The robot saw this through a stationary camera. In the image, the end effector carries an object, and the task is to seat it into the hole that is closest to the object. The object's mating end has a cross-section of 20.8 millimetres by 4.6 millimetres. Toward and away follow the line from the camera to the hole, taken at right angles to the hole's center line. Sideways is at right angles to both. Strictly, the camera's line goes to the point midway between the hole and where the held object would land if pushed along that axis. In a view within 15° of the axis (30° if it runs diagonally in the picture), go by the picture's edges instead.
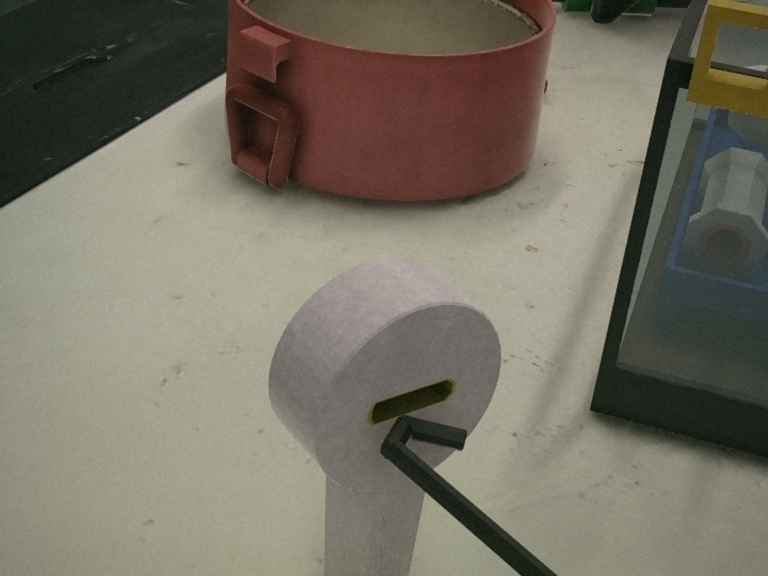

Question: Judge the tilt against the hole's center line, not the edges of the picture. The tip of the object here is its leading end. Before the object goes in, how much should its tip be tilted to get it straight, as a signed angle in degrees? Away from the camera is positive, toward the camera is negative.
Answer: +4°

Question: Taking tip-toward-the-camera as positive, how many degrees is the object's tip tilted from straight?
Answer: 4 degrees

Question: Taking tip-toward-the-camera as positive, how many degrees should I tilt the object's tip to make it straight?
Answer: -4 degrees

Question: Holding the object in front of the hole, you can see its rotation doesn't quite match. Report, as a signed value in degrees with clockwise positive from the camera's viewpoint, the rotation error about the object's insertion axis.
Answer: +6 degrees

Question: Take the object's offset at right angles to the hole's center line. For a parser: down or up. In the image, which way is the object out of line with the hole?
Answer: down

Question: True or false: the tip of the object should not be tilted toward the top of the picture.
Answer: False

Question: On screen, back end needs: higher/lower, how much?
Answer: Lower, 4°

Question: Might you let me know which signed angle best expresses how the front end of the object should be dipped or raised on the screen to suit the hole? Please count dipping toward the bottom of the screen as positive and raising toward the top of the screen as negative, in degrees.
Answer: -4°

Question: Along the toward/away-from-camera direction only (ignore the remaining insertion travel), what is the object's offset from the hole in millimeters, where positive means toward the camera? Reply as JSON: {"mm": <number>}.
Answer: {"mm": 4}
